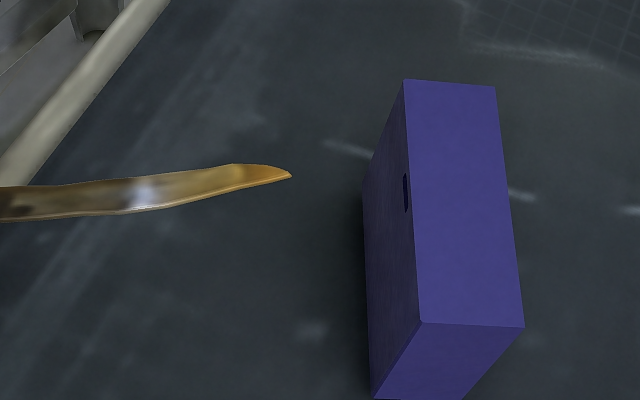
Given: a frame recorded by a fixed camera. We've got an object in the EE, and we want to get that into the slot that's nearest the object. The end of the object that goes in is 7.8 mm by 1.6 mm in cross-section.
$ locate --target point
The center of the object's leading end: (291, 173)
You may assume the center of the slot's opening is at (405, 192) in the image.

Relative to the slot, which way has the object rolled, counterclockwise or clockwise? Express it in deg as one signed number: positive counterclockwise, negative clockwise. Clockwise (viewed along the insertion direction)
21

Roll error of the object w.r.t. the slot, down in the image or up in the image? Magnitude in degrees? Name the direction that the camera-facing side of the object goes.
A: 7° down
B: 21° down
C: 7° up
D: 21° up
D

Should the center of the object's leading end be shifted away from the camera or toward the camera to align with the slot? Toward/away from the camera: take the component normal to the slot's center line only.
Away

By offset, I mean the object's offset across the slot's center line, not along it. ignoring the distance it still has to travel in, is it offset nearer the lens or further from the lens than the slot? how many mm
nearer the lens, 8.2 mm
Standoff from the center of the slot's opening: 27.8 mm

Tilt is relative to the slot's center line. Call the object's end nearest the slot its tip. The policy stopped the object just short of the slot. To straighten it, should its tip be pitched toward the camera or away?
Its tip should be pitched away from the camera.

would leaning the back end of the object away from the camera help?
no
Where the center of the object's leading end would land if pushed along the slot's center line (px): (415, 182)
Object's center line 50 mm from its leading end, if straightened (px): (57, 155)

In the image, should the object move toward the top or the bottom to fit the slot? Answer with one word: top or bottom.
bottom
